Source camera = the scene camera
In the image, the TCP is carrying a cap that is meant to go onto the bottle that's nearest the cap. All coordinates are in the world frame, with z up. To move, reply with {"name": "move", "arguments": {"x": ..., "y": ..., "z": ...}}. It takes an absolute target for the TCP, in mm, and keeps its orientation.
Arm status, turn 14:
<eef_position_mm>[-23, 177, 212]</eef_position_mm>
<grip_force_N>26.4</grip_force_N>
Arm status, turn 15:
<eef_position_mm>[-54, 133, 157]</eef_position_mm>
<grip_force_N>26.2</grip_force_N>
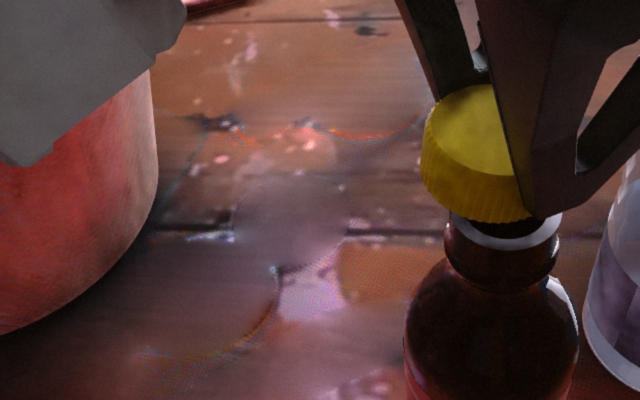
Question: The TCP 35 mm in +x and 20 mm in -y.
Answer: {"name": "move", "arguments": {"x": -19, "y": 113, "z": 157}}
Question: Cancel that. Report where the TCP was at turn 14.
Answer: [-23, 177, 212]
